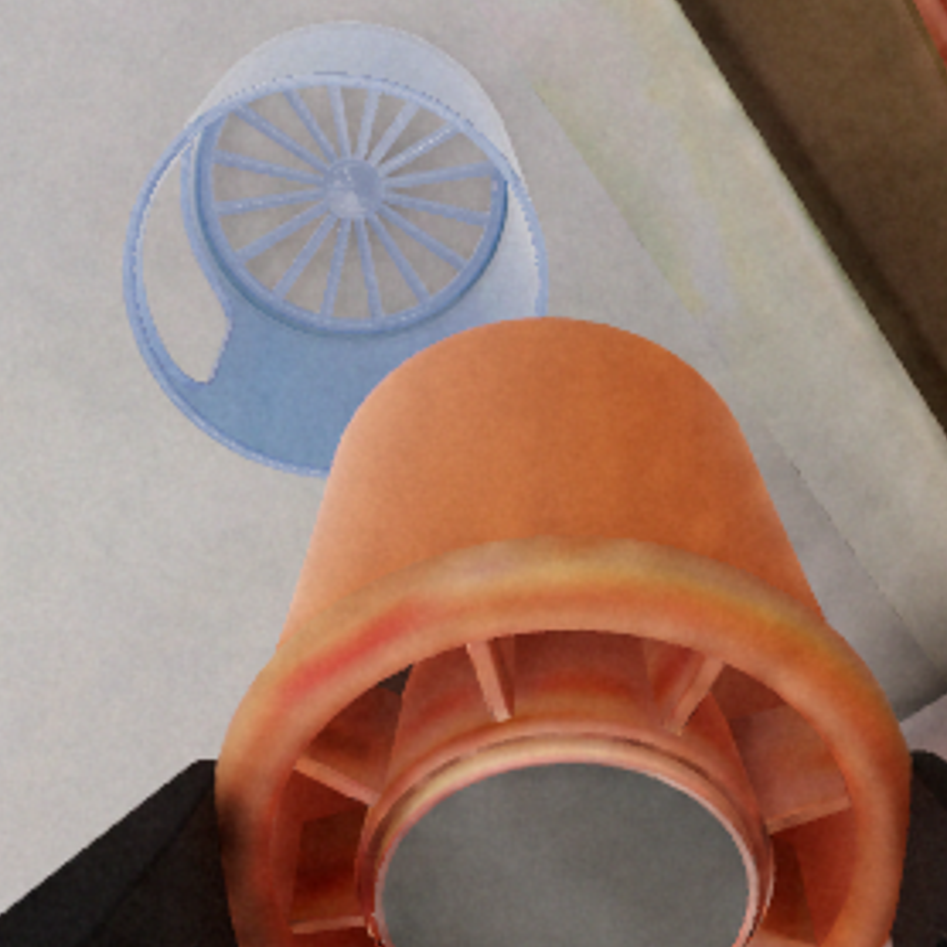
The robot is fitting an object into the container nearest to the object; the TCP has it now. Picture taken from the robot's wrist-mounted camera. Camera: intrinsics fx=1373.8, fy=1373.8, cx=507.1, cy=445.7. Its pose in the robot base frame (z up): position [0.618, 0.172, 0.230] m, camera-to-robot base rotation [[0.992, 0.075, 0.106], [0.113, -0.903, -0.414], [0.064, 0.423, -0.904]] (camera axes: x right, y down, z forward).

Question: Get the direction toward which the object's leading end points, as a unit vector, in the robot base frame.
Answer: [0.05, 0.06, -1.00]
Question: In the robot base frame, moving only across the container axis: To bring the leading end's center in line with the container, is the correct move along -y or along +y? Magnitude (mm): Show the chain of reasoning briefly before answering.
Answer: Move right ≈ -24.0 mm, along [0.99, 0.13, 0.00]
Move farther from the camera ≈ -16.3 mm, along [0.13, -0.99, 0.00]
y: -24.0 × 0.13 + -16.3 × -0.99 = 13.0 mm
=> +y, 13.0 mm
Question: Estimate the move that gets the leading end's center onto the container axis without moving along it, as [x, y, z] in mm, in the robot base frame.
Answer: [-25.9, 13.1, 0.0]
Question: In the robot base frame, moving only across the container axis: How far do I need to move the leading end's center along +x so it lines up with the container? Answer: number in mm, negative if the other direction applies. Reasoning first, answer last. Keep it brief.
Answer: Move right ≈ -24.0 mm, along [0.99, 0.13, 0.00]
Move farther from the camera ≈ -16.3 mm, along [0.13, -0.99, 0.00]
x: -24.0 × 0.99 + -16.3 × 0.13 = -25.9 mm
=> -25.9
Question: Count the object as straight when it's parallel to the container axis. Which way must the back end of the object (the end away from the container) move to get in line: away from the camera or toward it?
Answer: Toward it
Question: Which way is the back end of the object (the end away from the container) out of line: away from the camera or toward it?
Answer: Away from the camera
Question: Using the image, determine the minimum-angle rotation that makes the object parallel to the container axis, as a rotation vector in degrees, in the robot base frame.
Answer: [-4, 3, 0]
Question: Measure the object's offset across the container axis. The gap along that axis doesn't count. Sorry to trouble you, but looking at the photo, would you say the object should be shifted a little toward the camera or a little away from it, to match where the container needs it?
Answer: toward
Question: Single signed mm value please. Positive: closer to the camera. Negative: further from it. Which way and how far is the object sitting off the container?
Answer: -16.3
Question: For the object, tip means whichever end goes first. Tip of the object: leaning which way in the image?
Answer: Right
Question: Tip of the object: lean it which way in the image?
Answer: Left
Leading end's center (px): (542, 512)
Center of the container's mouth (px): (338, 290)
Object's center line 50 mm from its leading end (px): (560, 822)
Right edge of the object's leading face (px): (756, 510)
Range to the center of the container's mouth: 18.4 cm
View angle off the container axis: 19 degrees
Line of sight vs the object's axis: 31 degrees
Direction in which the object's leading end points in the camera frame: [-0.01, -0.47, 0.88]
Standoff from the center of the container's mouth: 34.4 mm
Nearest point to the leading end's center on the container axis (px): (323, 390)
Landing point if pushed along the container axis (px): (520, 396)
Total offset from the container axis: 29.0 mm
